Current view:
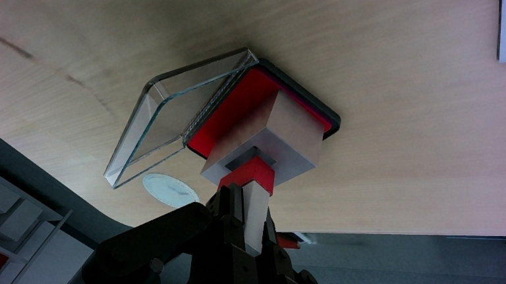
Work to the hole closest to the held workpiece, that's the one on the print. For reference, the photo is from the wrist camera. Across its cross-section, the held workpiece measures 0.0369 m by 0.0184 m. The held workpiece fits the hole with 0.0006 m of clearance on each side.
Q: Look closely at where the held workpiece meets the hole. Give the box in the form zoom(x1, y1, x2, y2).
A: zoom(200, 130, 300, 230)
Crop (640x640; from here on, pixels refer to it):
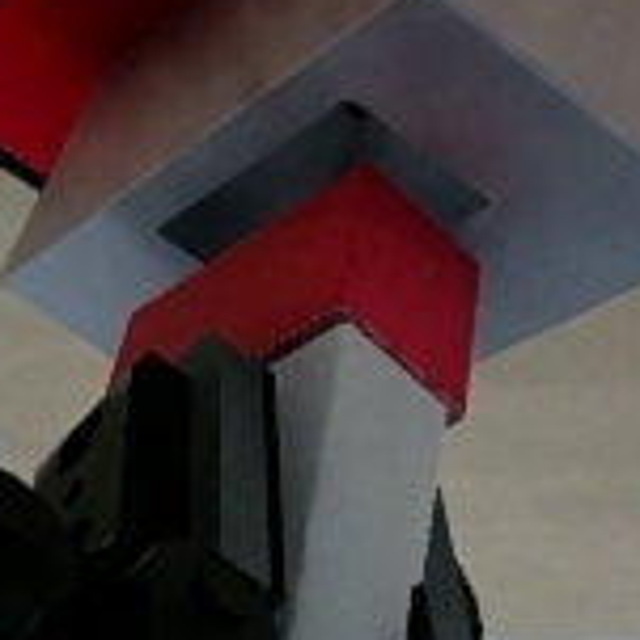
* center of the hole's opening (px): (314, 217)
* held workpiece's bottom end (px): (301, 291)
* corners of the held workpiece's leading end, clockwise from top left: (126, 314), (368, 158), (485, 267), (241, 409)
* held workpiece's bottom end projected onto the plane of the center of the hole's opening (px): (316, 250)
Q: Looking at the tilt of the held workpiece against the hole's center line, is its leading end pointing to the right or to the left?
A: left
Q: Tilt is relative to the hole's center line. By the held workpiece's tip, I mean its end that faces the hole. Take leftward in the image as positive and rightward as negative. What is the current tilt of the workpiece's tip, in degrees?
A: 5°
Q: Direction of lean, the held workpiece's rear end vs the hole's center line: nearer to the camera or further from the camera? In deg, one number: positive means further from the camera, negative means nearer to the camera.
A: -13
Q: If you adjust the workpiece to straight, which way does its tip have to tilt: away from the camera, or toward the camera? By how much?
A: Toward the camera, 13 degrees
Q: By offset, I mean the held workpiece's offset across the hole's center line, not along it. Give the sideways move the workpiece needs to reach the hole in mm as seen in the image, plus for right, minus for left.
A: -1 mm
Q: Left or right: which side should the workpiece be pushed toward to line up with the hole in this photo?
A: left
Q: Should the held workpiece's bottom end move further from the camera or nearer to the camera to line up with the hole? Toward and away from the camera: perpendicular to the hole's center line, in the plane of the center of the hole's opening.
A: nearer
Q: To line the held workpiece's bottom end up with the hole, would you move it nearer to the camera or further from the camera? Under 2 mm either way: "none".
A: nearer
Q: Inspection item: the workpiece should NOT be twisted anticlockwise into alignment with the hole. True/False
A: False
